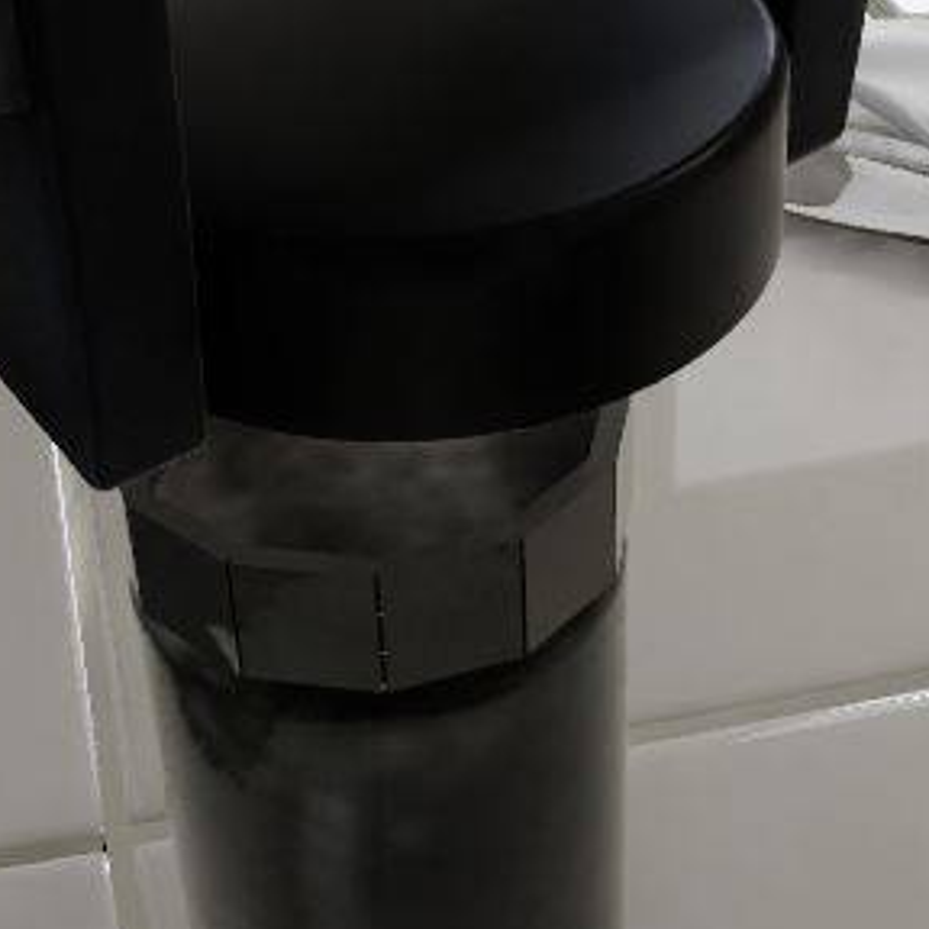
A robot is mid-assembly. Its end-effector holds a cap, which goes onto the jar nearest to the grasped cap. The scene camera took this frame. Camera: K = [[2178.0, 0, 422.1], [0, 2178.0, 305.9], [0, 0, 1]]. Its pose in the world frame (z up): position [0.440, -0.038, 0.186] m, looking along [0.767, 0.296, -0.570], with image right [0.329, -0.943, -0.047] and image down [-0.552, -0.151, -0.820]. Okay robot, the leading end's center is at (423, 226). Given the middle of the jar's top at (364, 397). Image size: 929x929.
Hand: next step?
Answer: Move the cap 5 mm left and 12 mm away from the camera. Then slide it straight on.
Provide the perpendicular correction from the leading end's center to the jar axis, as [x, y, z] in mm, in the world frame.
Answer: [9.1, 8.9, 0.0]
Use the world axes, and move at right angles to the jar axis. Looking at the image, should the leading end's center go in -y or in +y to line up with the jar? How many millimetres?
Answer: 9 mm +y
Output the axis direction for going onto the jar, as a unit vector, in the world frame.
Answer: [0.00, 0.00, -1.00]
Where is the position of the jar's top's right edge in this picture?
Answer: (633, 378)
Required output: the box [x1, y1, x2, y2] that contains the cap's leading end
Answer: [67, 55, 784, 447]
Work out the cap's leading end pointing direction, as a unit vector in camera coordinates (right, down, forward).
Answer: [0.07, 0.82, 0.57]
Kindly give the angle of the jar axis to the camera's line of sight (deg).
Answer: 53.0
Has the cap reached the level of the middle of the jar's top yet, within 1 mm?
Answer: no
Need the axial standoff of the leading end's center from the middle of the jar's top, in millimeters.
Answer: 22
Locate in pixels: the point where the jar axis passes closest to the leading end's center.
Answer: (344, 137)
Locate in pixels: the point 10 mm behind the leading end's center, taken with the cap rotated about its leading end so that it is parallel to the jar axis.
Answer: (415, 88)
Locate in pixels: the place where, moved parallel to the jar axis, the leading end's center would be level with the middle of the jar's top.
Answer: (438, 494)
